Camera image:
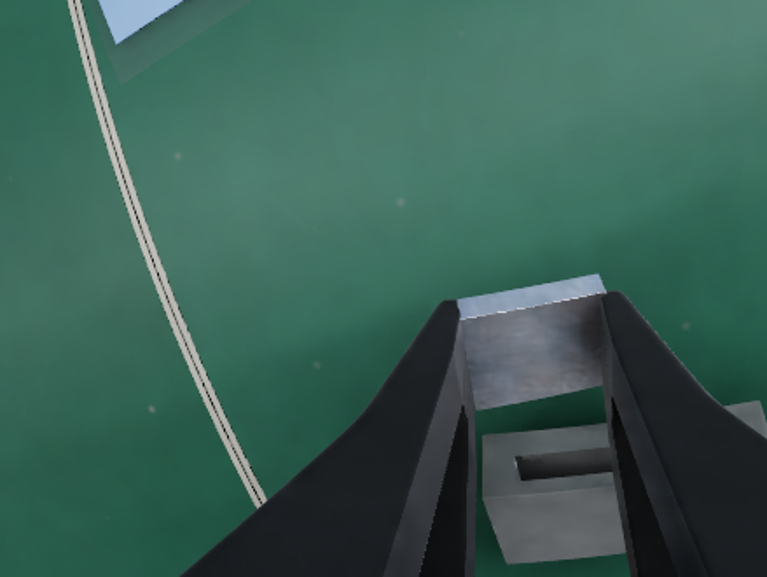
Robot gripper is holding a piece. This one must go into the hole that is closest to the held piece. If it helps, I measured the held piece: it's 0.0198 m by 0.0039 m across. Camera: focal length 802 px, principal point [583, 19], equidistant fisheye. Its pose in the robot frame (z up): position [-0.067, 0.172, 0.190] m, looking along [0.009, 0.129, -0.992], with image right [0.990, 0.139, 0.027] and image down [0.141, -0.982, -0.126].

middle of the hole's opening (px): [574, 463]
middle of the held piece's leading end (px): [539, 388]
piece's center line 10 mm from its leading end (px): [535, 345]
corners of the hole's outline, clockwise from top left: [514, 456], [631, 443], [635, 468], [515, 481]
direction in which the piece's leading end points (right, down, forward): [0.02, 0.91, 0.42]
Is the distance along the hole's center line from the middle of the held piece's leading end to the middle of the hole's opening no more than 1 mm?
no
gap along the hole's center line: 32 mm
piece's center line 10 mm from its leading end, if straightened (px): [531, 346]
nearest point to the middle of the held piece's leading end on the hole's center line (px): [556, 357]
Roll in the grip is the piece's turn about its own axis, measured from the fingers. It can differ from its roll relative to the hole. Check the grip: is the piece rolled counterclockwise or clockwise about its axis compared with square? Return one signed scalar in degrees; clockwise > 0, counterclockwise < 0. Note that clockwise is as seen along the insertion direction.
-10
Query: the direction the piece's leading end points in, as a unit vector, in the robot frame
[0.15, -0.84, -0.53]
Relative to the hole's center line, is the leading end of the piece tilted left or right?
left
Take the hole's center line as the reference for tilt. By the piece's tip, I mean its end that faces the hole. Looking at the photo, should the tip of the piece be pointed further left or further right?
It should be pointed further right.
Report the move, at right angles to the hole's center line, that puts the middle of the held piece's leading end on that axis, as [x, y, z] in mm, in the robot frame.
[2.0, 3.9, -4.9]
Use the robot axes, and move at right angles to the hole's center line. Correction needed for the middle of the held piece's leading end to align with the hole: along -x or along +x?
+x
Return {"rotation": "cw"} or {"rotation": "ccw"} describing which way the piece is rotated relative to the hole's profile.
{"rotation": "ccw"}
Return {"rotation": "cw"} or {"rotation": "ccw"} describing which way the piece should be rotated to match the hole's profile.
{"rotation": "cw"}
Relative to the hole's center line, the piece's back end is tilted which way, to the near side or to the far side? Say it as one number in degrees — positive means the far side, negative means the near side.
1
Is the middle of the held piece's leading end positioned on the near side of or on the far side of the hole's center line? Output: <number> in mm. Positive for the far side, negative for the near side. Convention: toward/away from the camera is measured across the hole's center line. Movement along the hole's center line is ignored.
-6
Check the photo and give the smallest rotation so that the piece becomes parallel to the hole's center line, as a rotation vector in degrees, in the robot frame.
[2, -1, 3]
